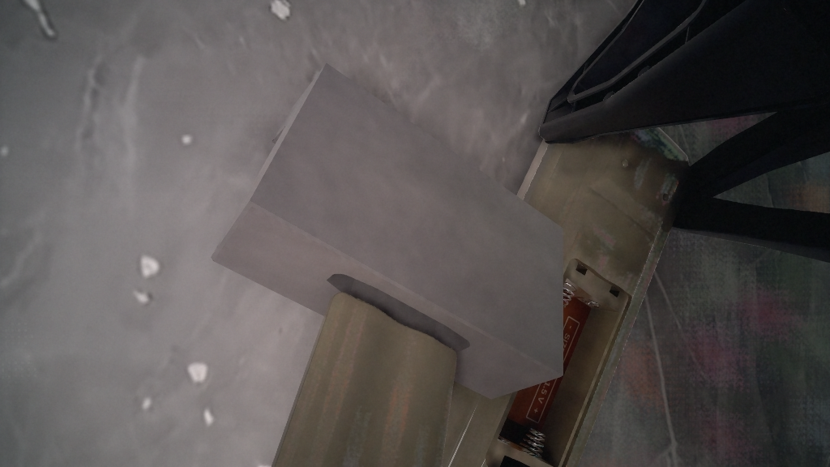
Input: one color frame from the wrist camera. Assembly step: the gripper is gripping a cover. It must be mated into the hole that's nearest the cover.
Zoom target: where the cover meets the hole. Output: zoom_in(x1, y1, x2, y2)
zoom_in(280, 197, 550, 467)
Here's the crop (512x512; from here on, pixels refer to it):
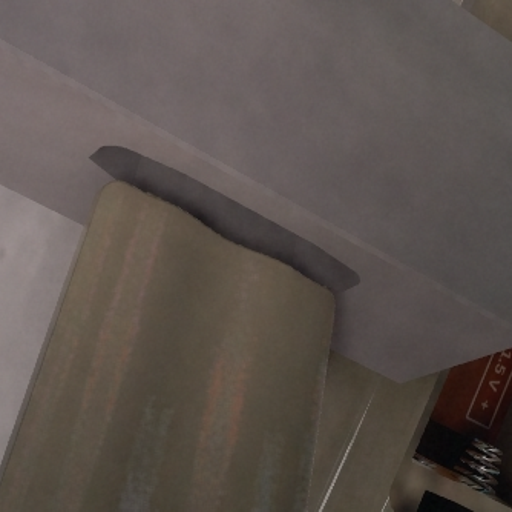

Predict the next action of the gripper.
It's lined up and straight, so guide it straight in.
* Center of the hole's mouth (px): (232, 222)
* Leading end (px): (227, 228)
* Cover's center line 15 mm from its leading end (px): (188, 392)
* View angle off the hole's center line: 60°
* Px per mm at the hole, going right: 11.3
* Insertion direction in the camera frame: [0.19, -0.75, 0.63]
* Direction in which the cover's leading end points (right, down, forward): [0.18, -0.75, 0.64]

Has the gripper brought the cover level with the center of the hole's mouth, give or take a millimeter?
Yes
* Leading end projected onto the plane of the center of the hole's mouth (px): (228, 223)
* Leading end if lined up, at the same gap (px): (231, 227)
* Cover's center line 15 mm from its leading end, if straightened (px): (187, 393)
